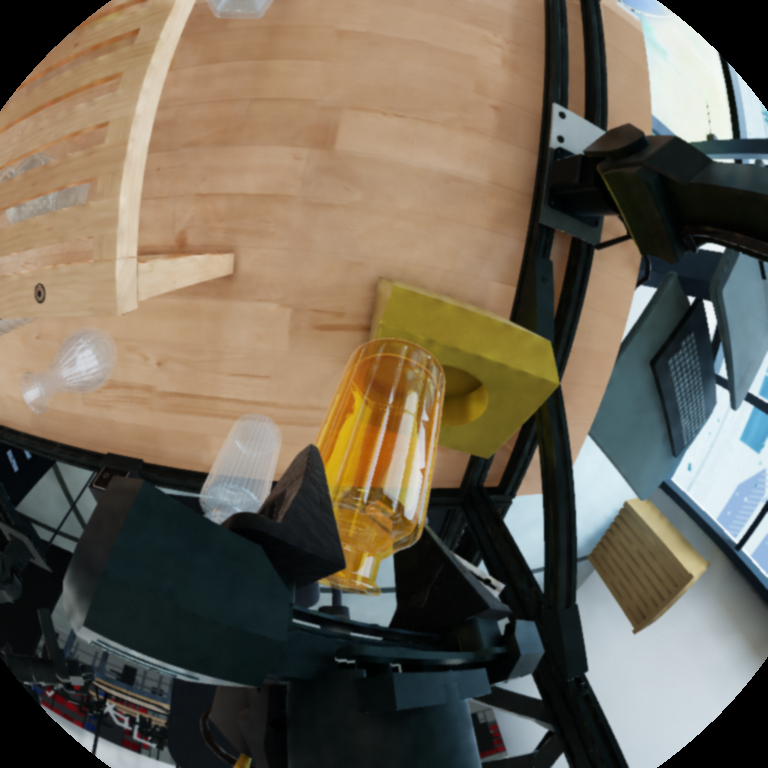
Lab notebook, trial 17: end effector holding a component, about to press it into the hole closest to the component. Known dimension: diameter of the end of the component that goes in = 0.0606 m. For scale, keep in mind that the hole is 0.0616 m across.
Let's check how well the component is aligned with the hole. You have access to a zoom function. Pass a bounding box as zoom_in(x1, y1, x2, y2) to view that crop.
zoom_in(120, 210, 580, 670)
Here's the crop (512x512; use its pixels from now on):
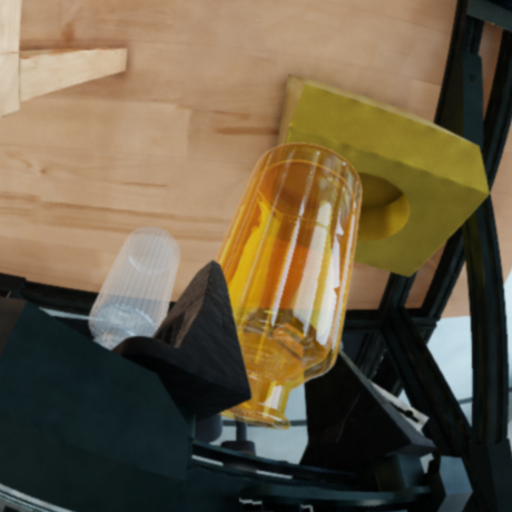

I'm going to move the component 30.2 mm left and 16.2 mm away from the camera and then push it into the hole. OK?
Not yet. That move goes the wrong way. Move the component 30.2 mm right and 16.2 mm away from the camera. Then push it straight in.
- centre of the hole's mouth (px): x=356, y=210
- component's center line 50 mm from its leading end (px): x=287, y=258
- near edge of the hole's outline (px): x=367, y=173
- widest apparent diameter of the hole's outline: 105 px
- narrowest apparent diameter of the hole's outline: 68 px
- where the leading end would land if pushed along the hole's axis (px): x=308, y=181
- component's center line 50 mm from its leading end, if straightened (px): x=287, y=259
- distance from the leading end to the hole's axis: 34.2 mm
